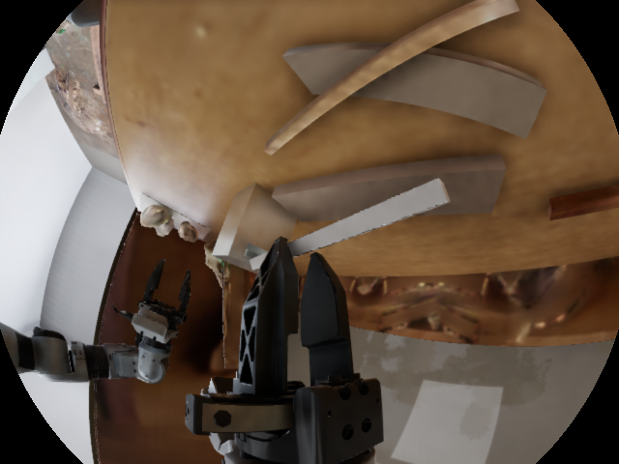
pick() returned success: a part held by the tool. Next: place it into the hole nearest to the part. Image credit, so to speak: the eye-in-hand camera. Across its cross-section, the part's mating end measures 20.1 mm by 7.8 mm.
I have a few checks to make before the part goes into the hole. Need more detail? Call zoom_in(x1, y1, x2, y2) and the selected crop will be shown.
zoom_in(210, 200, 340, 330)
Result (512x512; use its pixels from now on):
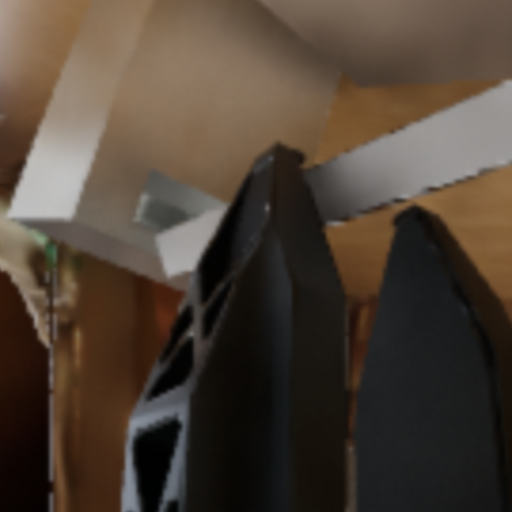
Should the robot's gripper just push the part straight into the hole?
Not yet. Swing the part's back end 11 degrees toward the bottom of the picture and 3 degrees away from the viewer, pivoting on its leading end. Roll it 33 degrees clockwise, as seen from its back end. Shift the part 5 mm toward the top of the picture and 2 mm toward the viewer. Then slide it straight in.
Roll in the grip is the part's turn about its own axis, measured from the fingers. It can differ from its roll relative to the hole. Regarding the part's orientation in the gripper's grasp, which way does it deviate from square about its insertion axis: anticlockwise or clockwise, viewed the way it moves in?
Anticlockwise
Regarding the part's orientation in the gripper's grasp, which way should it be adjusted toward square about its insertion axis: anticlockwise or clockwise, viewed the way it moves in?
Clockwise
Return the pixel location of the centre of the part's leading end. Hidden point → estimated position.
(205, 244)
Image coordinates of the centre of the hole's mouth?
(192, 216)
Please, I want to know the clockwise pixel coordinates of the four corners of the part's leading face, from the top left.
(153, 236), (243, 212), (255, 251), (165, 278)
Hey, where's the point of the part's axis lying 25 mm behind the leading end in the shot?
(277, 217)
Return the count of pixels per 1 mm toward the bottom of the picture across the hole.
5.4
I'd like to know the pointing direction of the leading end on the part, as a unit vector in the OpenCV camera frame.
[-0.63, 0.28, 0.72]
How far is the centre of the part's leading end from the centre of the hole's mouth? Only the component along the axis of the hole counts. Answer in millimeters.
2 mm
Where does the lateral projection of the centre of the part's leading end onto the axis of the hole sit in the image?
(197, 216)
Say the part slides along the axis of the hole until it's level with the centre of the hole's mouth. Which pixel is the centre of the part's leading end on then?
(200, 244)
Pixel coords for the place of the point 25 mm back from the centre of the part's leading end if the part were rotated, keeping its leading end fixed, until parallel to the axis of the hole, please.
(285, 247)
